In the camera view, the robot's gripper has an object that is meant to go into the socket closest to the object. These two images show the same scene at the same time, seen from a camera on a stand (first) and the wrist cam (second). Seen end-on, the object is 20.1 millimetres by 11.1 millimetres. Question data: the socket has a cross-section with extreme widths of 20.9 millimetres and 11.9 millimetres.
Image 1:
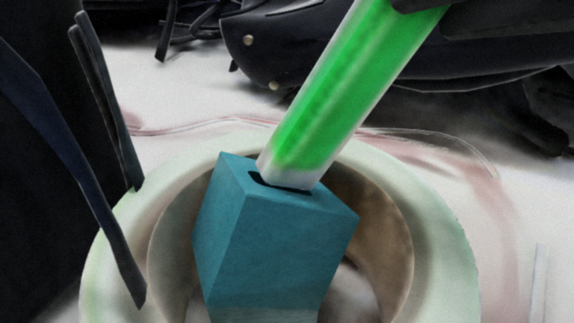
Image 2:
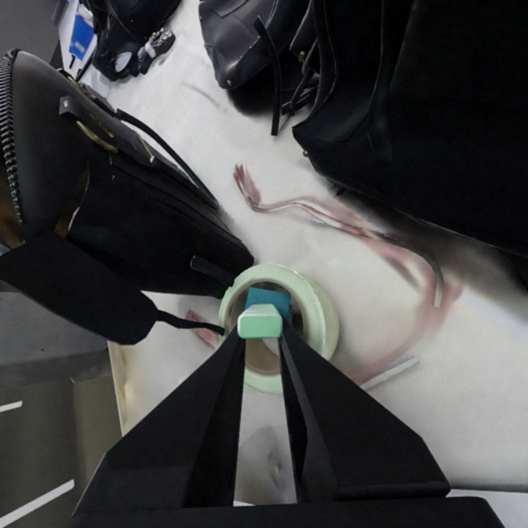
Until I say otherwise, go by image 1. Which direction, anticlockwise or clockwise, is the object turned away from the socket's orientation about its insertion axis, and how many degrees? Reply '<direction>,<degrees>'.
anticlockwise,11
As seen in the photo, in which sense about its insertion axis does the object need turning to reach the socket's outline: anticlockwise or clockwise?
clockwise
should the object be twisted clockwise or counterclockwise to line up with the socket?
clockwise
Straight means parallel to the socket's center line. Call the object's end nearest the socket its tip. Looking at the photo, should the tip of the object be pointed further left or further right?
It should be pointed further right.
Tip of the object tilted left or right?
Left
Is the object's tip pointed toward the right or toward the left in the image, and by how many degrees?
Toward the left, 11°
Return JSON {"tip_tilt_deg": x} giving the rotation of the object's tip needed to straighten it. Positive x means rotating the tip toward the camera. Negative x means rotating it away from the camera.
{"tip_tilt_deg": 15}
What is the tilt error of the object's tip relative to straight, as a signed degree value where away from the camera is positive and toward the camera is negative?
+15°
